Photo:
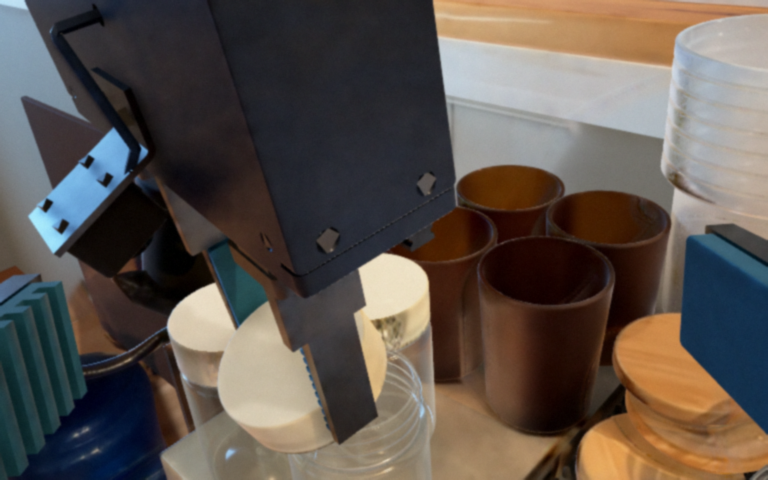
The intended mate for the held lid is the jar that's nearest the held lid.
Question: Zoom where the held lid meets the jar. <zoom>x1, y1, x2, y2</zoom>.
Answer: <zoom>130, 150, 460, 480</zoom>
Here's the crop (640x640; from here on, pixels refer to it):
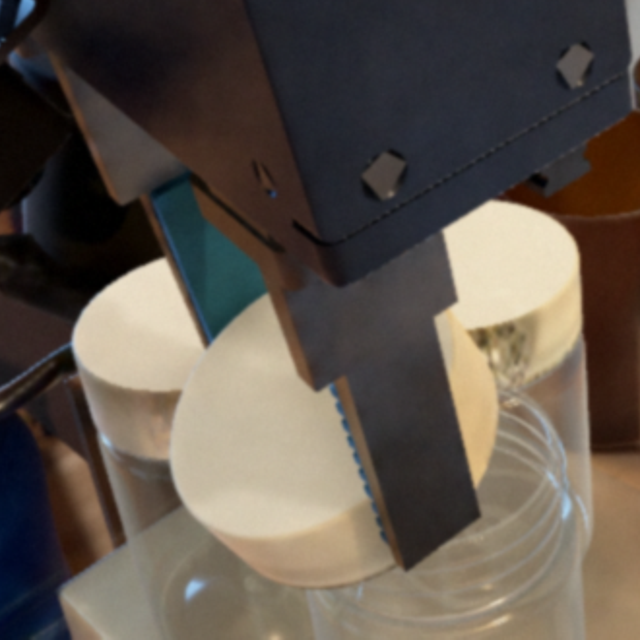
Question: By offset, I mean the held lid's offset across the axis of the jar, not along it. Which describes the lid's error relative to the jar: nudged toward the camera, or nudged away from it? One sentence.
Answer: It's nudged toward the camera.
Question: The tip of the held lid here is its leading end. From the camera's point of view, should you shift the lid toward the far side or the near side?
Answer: The far side
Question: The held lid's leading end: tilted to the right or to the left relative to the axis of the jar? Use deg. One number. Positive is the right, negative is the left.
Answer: 21
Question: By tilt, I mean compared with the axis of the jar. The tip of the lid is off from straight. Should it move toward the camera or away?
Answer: toward
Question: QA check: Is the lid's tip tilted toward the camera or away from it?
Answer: The tip is tilted 12° away from the camera.
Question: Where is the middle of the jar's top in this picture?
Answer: (428, 453)
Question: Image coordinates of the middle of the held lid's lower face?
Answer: (357, 443)
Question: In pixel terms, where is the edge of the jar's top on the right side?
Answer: (557, 431)
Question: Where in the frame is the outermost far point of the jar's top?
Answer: (414, 372)
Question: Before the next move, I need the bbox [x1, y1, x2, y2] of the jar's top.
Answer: [297, 370, 559, 551]
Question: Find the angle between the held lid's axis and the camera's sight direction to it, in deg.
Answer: 42
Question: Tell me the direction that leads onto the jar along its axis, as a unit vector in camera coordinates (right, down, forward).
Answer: [0.07, 0.86, 0.50]
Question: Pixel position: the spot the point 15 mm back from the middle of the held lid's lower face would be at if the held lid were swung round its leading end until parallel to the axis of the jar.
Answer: (347, 384)
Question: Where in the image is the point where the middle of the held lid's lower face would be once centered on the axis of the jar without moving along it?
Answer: (422, 402)
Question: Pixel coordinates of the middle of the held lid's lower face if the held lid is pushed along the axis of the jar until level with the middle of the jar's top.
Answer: (365, 495)
